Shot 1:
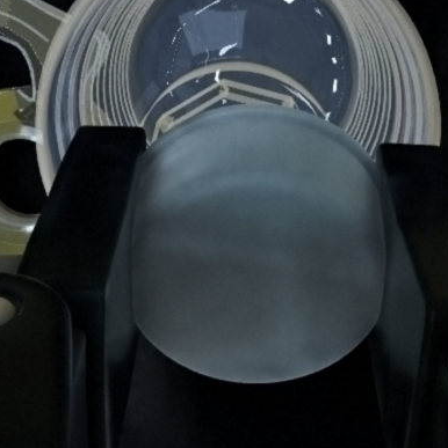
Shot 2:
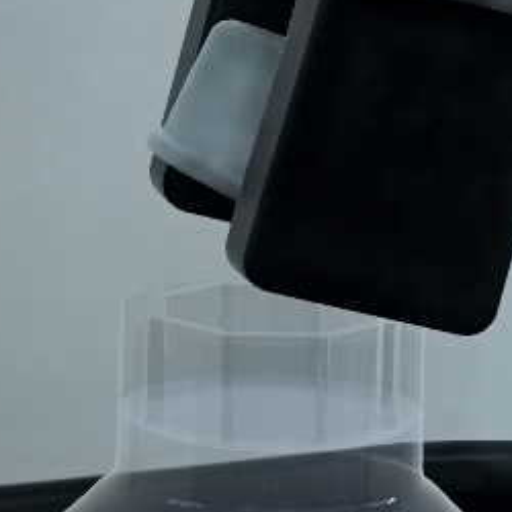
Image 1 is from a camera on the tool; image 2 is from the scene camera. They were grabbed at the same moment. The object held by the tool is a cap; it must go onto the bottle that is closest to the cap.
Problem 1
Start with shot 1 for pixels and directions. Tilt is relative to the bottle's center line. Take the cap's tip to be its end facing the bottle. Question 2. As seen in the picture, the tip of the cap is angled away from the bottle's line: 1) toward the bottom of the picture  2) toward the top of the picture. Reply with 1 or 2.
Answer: 2
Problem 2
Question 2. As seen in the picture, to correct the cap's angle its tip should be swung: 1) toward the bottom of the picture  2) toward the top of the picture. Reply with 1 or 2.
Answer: 1
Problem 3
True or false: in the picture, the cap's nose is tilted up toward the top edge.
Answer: True
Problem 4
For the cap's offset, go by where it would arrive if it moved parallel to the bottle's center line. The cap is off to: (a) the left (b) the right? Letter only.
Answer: b
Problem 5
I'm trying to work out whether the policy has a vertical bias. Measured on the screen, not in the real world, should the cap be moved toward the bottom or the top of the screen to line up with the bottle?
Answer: Top
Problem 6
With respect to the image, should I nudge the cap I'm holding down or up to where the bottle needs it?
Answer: up
